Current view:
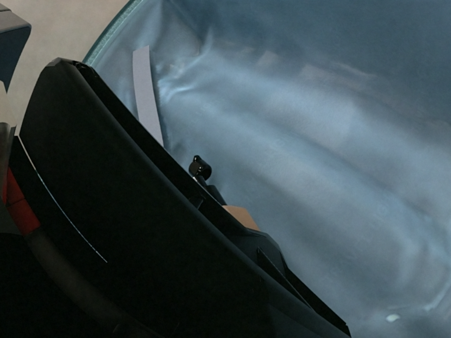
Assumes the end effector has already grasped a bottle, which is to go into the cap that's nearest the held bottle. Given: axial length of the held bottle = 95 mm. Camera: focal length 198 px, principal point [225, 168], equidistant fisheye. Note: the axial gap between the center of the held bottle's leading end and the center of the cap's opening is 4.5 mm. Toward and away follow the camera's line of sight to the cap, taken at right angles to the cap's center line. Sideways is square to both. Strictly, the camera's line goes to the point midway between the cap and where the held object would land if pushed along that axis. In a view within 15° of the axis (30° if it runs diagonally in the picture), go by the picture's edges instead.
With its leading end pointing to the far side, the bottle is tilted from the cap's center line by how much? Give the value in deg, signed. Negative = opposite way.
-10.9

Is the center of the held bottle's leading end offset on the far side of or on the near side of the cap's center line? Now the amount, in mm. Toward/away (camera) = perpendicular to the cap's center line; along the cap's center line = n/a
near side, 9 mm

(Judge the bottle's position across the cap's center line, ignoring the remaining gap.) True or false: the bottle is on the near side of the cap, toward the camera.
True
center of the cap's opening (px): [205, 175]
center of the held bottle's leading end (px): [195, 180]
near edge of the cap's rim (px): [201, 171]
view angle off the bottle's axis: 63.6°
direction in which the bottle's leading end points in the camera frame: [-0.51, -0.75, 0.42]
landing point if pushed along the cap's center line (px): [191, 177]
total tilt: 17.2°
